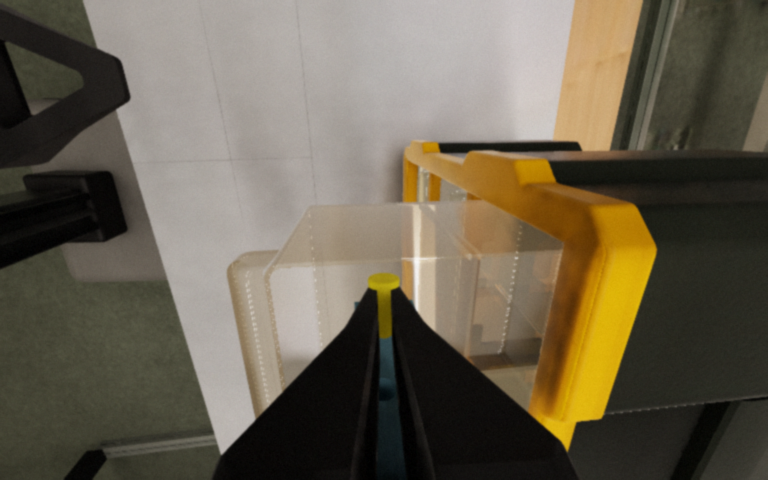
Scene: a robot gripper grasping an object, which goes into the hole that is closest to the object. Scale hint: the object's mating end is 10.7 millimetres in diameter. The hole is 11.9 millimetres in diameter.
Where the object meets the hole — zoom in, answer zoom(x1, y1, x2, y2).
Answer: zoom(280, 250, 450, 420)
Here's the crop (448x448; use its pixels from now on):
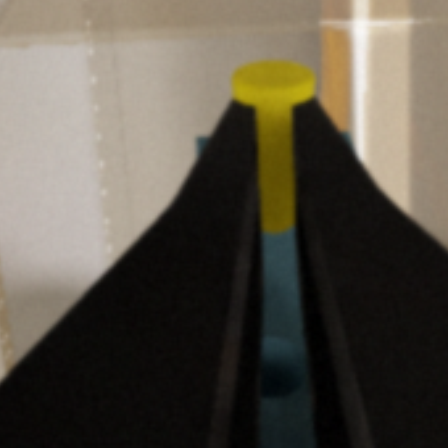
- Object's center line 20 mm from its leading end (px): x=273, y=100
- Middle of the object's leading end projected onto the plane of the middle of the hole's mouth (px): x=269, y=363
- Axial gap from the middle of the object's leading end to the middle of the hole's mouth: 0.0256 m
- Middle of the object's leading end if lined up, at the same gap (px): x=273, y=230
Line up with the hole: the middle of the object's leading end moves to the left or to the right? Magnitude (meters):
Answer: 0.0000 m
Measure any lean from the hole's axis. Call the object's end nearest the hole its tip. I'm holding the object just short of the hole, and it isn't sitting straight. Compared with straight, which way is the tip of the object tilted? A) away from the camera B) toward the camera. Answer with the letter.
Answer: B
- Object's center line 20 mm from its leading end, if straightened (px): x=276, y=107
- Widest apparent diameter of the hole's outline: 75 px
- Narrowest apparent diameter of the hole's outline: 61 px
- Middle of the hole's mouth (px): x=270, y=366
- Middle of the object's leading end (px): x=273, y=228
